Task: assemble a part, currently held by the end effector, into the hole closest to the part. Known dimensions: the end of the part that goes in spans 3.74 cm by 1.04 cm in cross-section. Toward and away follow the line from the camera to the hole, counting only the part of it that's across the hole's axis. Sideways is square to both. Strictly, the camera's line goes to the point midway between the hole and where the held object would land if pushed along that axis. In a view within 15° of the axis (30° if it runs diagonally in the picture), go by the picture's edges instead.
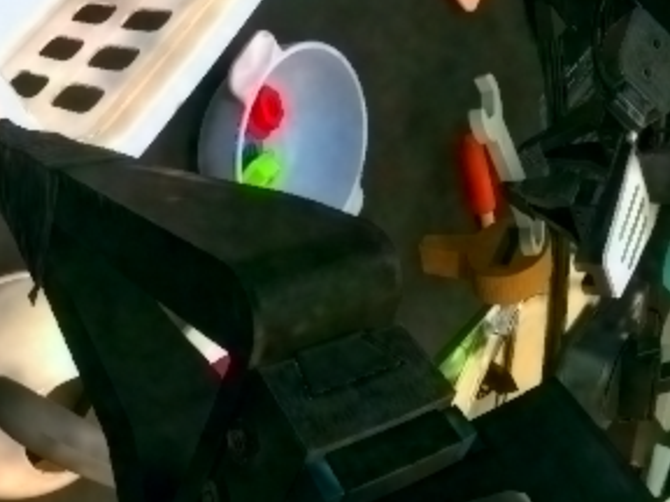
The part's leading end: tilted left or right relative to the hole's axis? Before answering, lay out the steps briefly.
Leading end at (537, 243)
50 mm back along its center line: (522, 202)
If it were straight, that would be at (531, 188)
The difference has a component of 11.1 px left
At about 1.33 px/mm, that's 11.1 / 1.33 = 8.3 mm
Its back end leans asin(8.3 / 50) = 10° that way, so its leading end points right
Answer: Right
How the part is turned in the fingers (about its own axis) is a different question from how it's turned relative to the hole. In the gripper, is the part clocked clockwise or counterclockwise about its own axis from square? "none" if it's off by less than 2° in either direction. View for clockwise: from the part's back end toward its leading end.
Counterclockwise
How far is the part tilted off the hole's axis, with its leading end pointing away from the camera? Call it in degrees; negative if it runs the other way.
13
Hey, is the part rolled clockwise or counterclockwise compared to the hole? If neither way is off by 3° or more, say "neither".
Counterclockwise
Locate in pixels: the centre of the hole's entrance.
(508, 245)
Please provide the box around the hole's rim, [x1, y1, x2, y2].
[490, 226, 524, 265]
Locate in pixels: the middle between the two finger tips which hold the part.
(504, 172)
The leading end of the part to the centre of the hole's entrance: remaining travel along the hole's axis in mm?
7.1 mm
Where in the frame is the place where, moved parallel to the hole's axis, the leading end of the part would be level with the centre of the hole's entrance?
(538, 250)
